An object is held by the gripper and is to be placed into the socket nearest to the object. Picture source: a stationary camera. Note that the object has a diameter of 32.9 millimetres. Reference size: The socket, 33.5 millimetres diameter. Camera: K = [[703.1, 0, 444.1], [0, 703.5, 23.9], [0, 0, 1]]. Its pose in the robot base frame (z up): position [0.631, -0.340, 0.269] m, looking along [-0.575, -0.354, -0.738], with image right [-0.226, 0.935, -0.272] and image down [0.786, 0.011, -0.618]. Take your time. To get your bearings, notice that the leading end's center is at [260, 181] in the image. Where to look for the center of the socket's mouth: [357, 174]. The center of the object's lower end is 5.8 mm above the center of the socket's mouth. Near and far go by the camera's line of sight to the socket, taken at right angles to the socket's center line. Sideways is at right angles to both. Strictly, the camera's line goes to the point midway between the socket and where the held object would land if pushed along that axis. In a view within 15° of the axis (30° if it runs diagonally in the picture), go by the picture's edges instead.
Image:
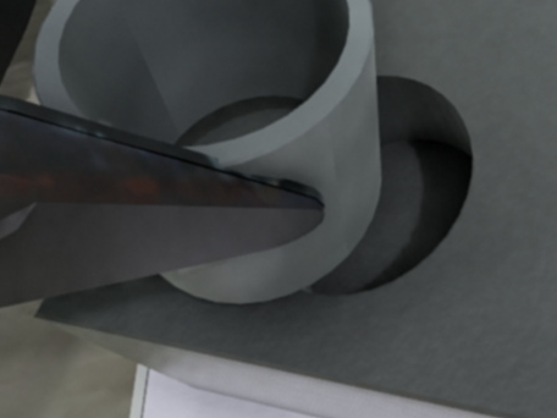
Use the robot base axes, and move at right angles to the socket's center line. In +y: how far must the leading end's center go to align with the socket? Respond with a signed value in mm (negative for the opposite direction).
10.8

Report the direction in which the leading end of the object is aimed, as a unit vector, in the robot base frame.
[0.08, -0.30, -0.95]

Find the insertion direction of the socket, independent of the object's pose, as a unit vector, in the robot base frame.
[0.00, 0.00, -1.00]
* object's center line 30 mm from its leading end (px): [214, 43]
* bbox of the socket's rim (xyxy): [248, 75, 471, 295]
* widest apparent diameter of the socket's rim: 246 px
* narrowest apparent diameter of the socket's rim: 195 px
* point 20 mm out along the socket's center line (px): [296, 97]
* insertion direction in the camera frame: [0.27, 0.62, 0.74]
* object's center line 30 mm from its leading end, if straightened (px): [127, 51]
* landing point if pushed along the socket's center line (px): [278, 199]
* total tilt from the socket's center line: 18 deg
